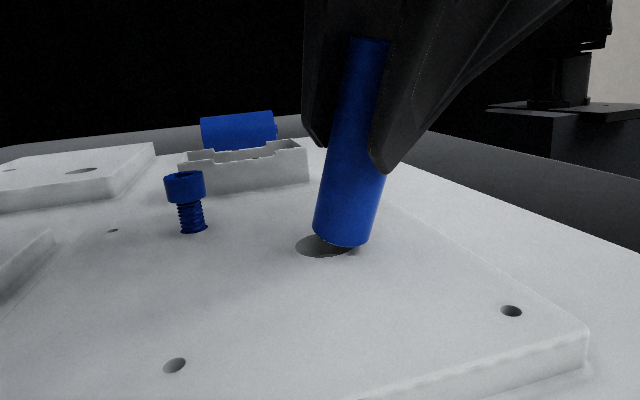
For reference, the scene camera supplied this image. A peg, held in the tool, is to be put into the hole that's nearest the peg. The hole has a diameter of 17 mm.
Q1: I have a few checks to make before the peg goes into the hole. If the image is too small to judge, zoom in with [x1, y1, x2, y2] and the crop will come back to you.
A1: [180, 0, 560, 380]
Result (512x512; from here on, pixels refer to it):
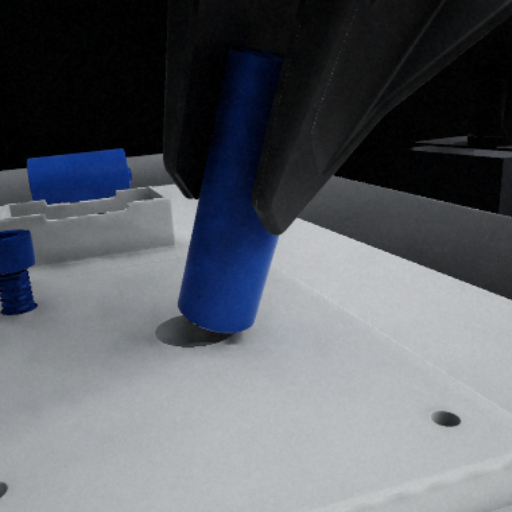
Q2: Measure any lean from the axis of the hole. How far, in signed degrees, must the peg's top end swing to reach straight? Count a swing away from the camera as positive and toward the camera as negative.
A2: +10°
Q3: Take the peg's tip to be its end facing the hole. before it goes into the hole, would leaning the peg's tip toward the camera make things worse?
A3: no
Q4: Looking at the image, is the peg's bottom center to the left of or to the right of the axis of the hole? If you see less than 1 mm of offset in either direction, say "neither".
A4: right
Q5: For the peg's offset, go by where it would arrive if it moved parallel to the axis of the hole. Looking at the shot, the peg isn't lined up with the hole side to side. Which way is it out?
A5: Right
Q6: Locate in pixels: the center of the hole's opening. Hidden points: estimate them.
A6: (195, 328)
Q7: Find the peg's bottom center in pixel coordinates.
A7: (216, 311)
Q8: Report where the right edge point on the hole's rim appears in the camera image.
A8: (236, 324)
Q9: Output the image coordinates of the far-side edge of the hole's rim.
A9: (195, 312)
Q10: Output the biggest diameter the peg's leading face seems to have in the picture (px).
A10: 79 px
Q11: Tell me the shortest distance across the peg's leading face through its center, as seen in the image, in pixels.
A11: 40 px
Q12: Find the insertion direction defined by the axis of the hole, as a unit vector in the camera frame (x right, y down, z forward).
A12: [0.09, 0.95, 0.30]
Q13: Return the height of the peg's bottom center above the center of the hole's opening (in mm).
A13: 4.5 mm
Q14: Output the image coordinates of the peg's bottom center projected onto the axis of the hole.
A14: (193, 308)
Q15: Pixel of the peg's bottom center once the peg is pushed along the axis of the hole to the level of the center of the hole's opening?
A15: (217, 331)
